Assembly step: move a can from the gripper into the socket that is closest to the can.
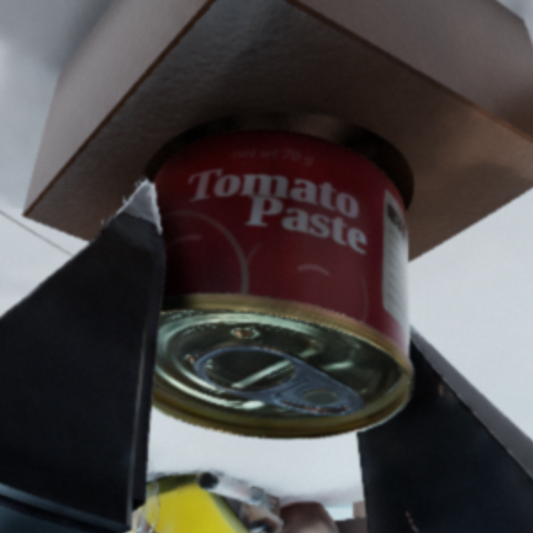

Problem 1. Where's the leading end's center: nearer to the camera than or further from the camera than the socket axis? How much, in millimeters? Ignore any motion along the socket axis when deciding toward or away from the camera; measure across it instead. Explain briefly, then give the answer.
Leading end at [277, 215], socket at [277, 199]
Gap along the axis ≈ 4.0 mm
Pushed straight in, it lands at [277, 199]
Its miss has a component of 0.6 px nearer to the camera
Scale that way ≈ 2.63 px/mm
Offset = 0.6 / 2.63 = 0.2 mm
Answer: 0.2 mm nearer
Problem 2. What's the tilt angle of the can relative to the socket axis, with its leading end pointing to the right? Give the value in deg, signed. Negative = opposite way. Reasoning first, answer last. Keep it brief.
Leading end at [277, 215]
30 mm back along its center line: [260, 344]
If it were straight, that would be at [278, 352]
The difference has a component of 18.0 px to the left
At about 5.6 px/mm, that's 18.0 / 5.6 = 3.2 mm
Its rear end leans asin(3.2 / 30) = 6° that way, so its leading end points to the right
Answer: 6
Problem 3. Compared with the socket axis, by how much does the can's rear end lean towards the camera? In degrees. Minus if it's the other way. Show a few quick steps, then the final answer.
If it were straight, the can would be seen about 58° from end-on
It's seen about 52° from end-on
Its rear end leans 58 - 52 = 6° nearer to the camera, so its leading end points further from the camera
Answer: 6
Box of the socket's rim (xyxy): [141, 111, 414, 263]
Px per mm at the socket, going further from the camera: 2.6
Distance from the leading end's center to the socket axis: 0.3 mm
